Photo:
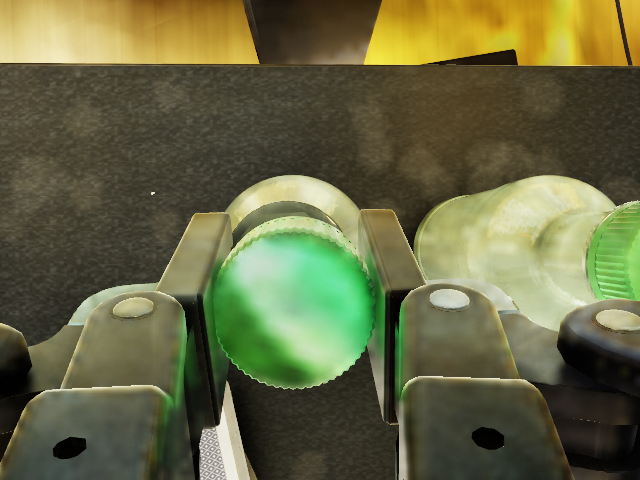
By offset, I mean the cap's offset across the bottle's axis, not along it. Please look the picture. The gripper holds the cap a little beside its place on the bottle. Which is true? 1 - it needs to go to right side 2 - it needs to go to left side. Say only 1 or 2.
2
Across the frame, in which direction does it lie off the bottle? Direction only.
right
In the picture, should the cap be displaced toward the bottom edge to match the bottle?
No
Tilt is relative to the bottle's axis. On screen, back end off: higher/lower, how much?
Lower, 8.4°
